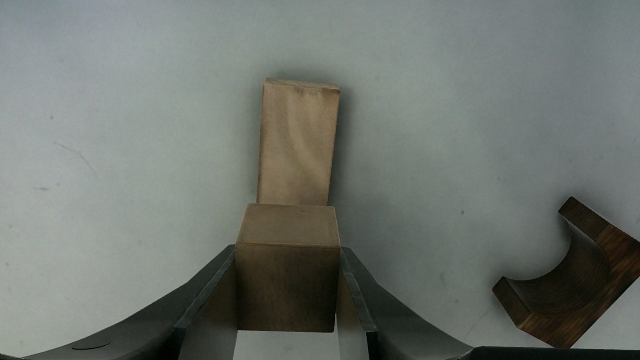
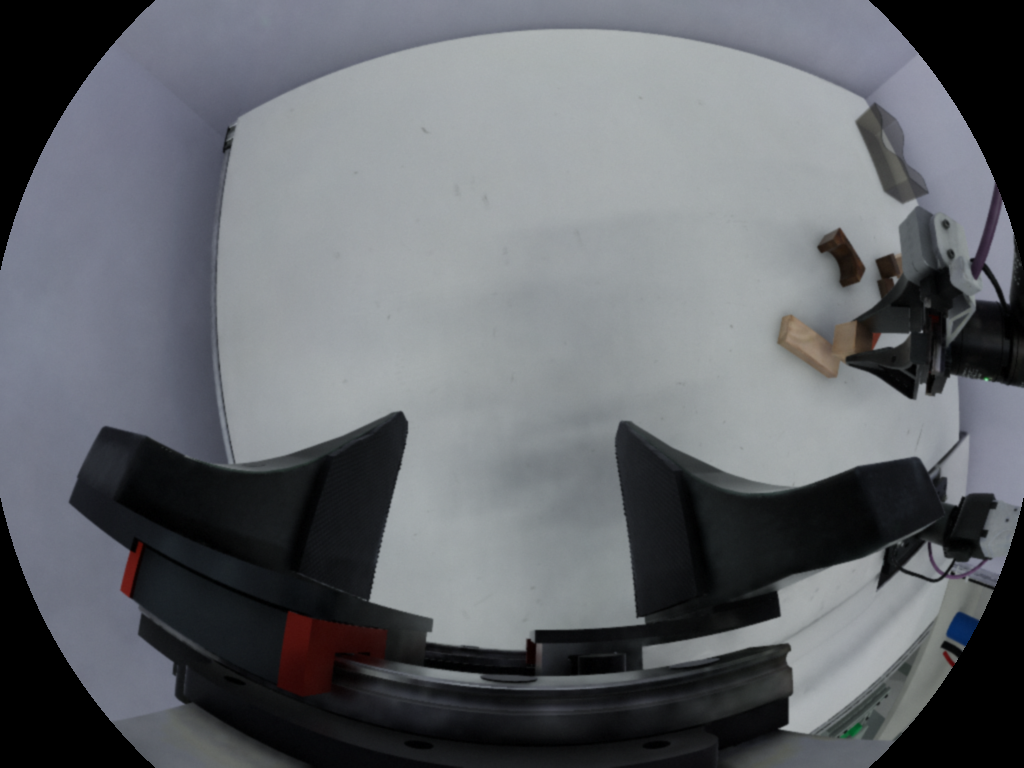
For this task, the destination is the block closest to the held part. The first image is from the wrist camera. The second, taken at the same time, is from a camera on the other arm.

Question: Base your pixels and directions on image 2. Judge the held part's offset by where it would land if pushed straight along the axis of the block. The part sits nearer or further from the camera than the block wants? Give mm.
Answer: Further, 4.3 mm.
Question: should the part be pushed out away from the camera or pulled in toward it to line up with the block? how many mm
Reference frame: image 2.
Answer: pulled in toward the camera, 4.3 mm
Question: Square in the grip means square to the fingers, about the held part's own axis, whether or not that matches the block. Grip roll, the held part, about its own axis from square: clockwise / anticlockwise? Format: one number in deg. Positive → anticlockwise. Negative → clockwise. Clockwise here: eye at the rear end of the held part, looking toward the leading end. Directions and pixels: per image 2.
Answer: -2.4
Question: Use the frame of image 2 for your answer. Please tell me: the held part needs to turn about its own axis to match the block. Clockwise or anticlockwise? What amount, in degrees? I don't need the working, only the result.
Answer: clockwise, 2.4°
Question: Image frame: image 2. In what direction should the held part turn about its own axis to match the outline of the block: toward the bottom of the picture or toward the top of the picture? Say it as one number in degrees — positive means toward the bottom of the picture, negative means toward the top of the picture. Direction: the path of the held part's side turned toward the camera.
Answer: -2.4
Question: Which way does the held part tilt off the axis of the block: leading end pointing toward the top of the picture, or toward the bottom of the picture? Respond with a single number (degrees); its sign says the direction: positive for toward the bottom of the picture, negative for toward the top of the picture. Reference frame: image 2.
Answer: 0.1
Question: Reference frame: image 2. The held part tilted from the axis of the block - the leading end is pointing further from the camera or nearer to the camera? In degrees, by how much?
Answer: further, 1.0°
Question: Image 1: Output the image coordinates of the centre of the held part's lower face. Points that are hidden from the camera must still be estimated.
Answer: (289, 242)
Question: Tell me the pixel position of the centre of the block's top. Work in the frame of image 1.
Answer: (292, 193)
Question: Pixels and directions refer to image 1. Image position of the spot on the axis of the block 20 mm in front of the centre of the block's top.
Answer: (291, 214)
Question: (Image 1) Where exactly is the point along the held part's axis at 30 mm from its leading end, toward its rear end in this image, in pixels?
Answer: (286, 290)
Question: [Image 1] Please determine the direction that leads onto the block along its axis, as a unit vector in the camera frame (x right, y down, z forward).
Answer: [-0.04, -0.36, 0.93]
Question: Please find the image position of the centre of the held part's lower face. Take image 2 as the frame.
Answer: (841, 345)
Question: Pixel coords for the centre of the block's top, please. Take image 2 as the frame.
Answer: (816, 347)
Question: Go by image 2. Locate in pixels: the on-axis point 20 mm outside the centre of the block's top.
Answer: (829, 344)
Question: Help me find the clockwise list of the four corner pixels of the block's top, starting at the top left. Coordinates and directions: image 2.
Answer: (791, 313), (841, 352), (837, 378), (785, 341)
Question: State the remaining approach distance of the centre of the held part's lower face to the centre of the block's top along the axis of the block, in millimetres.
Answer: 33.0 mm
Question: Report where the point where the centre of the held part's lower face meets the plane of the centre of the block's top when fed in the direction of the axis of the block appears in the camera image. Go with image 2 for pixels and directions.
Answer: (819, 349)
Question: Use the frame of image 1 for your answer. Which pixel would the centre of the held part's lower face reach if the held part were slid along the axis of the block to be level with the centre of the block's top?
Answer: (291, 204)
